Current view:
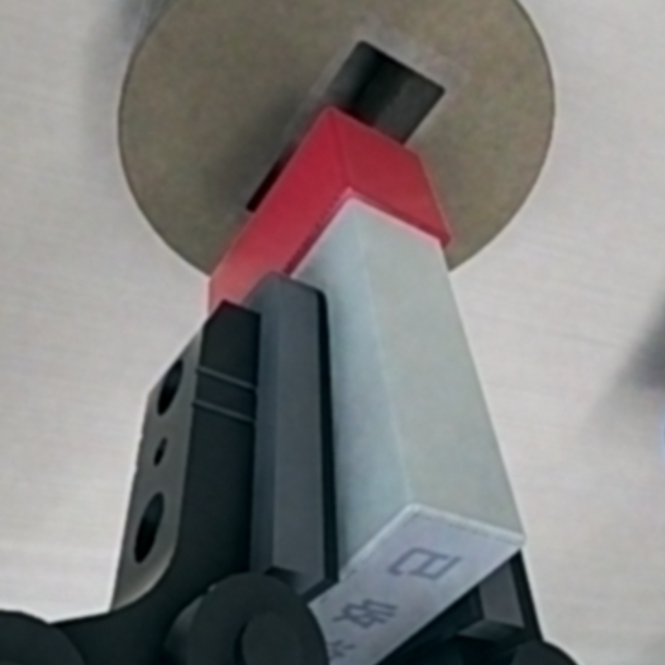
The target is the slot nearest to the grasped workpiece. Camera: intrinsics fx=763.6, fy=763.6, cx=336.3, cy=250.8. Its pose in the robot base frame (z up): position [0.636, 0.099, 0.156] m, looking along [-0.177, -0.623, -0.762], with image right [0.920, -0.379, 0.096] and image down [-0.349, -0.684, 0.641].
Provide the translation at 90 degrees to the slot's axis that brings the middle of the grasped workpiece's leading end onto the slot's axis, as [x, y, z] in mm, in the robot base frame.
[7.1, -0.7, 0.0]
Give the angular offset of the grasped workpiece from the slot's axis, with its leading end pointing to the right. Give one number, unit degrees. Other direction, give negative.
-1.3
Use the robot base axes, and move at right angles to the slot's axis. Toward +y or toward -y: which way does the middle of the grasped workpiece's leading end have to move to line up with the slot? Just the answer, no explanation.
-y
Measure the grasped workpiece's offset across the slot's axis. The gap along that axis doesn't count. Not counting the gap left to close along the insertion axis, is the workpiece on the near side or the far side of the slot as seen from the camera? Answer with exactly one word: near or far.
far
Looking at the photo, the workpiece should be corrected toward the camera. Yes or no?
Yes
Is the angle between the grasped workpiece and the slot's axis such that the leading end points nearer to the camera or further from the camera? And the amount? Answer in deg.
Further, 2.2°
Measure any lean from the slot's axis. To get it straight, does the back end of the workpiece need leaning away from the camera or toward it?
Away from the camera
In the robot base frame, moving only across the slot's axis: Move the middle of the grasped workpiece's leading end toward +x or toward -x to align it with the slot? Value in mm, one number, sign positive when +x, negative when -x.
+7.1
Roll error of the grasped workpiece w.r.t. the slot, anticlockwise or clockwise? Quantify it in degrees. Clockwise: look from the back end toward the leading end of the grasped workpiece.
Clockwise, 0.1°
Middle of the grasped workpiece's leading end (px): [309, 222]
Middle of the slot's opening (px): [341, 151]
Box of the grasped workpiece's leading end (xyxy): [206, 104, 422, 318]
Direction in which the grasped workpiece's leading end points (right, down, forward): [-0.11, -0.61, 0.79]
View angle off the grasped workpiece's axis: 35.6°
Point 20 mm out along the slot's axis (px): [353, 220]
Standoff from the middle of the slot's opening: 17.1 mm
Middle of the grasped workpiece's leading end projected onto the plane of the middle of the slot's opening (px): [302, 163]
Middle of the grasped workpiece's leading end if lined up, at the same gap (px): [351, 209]
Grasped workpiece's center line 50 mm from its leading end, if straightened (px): [340, 496]
